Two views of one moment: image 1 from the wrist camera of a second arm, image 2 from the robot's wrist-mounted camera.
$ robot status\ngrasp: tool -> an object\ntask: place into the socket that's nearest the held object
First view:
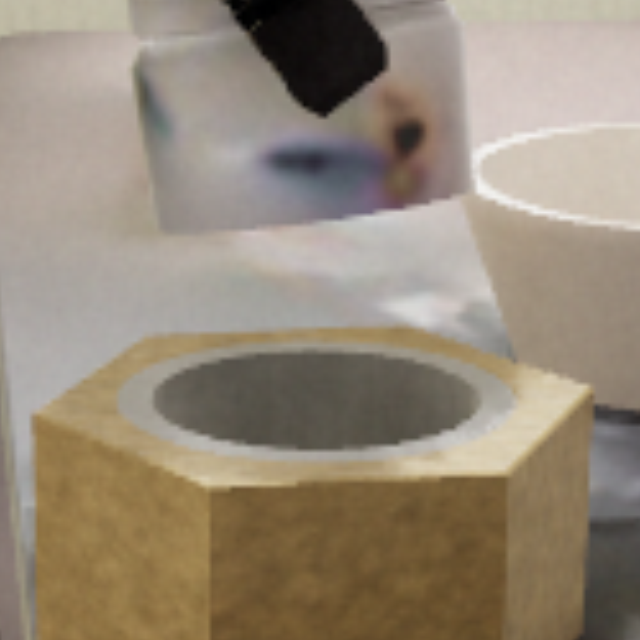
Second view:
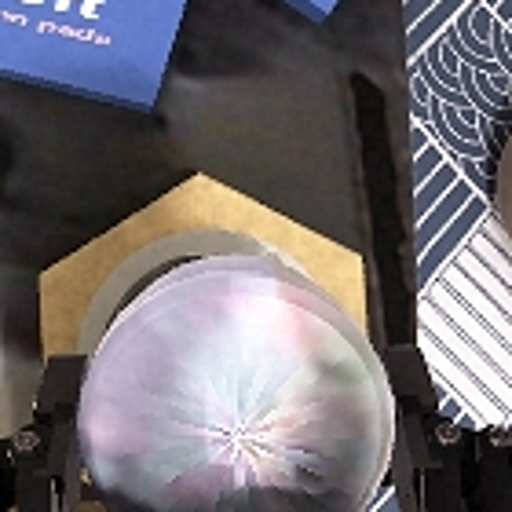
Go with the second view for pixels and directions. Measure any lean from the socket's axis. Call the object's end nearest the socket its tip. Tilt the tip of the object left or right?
Left
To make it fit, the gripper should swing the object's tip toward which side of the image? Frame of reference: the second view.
Left
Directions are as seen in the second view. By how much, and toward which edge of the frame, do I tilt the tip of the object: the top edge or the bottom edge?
6.6° toward the bottom edge
